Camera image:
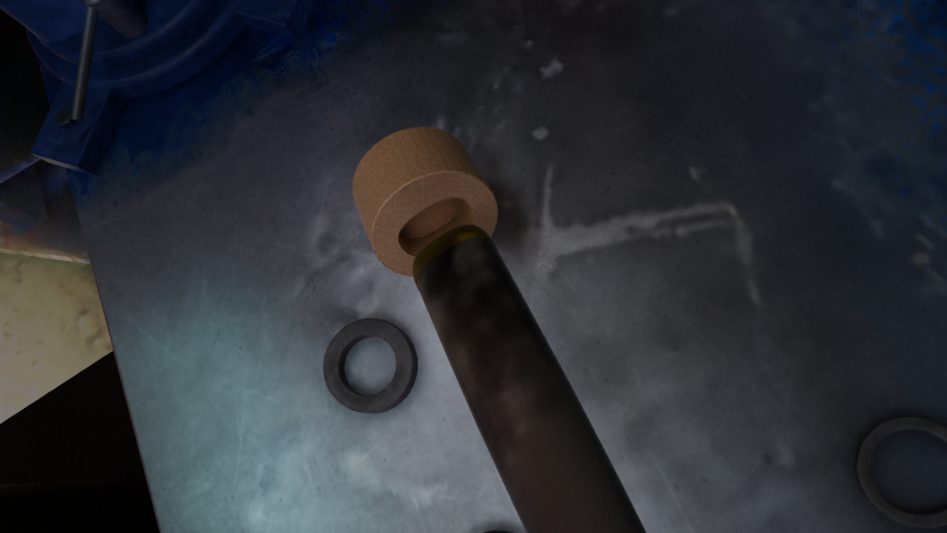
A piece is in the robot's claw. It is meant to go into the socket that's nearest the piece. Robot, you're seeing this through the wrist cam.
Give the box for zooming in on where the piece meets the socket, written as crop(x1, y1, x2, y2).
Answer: crop(220, 0, 710, 490)
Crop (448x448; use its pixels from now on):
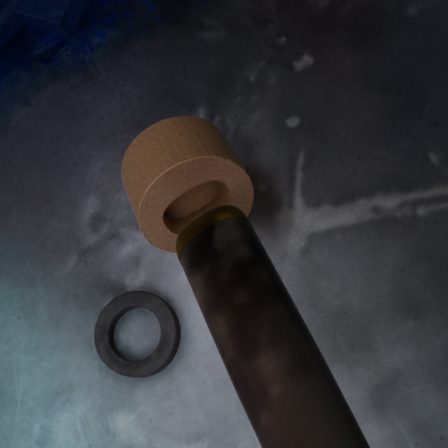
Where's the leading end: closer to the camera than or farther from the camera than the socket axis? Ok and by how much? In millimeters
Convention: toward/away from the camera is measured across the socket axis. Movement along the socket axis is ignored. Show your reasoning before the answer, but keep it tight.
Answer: Leading end at (209, 230), socket at (197, 207)
Gap along the axis ≈ 31.0 mm
Pushed straight in, it lands at (186, 183)
Its miss has a component of 26.8 px closer to the camera
Scale that way ≈ 1.78 px/mm
Offset = 26.8 / 1.78 = 15.1 mm
=> Closer, 15.1 mm
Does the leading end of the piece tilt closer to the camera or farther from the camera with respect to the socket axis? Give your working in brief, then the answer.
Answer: If it were straight, the piece would be seen about 44° from end-on
It's seen about 39° from end-on
Its rear end leans 44 - 39 = 5° closer to the camera, so its leading end points farther from the camera
=> Farther
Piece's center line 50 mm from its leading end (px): (252, 316)
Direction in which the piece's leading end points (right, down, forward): [-0.31, -0.58, 0.76]
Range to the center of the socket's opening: 29.2 cm
